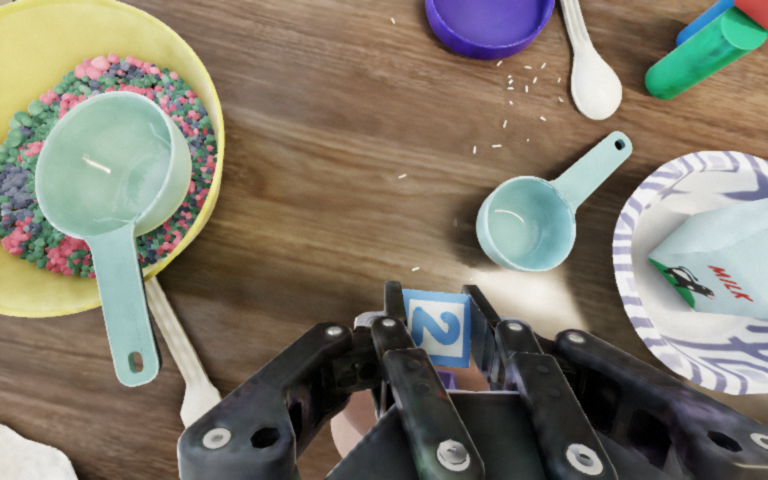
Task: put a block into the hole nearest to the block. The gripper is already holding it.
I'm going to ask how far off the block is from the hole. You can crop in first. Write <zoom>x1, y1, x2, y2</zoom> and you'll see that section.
<zoom>330, 280, 530, 480</zoom>
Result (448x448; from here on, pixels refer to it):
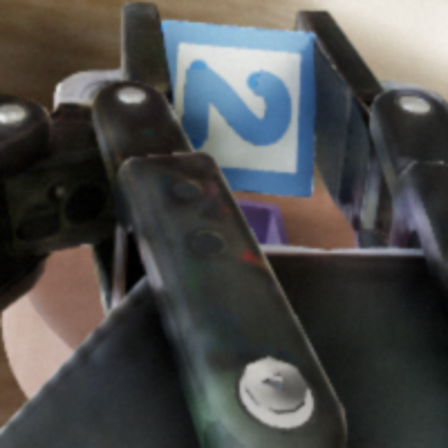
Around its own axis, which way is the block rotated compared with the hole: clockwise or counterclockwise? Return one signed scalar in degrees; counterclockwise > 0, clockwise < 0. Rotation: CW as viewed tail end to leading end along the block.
-0.2
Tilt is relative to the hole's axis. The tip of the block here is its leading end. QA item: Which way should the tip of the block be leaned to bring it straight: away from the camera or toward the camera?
The tip should be leaned 27.1° away from the camera.
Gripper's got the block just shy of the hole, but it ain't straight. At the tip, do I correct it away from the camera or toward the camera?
Away
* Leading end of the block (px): [218, 184]
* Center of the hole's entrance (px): [208, 246]
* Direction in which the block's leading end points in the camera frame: [-0.09, 0.97, -0.23]
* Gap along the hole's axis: 14.6 mm
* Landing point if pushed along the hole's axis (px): [206, 246]
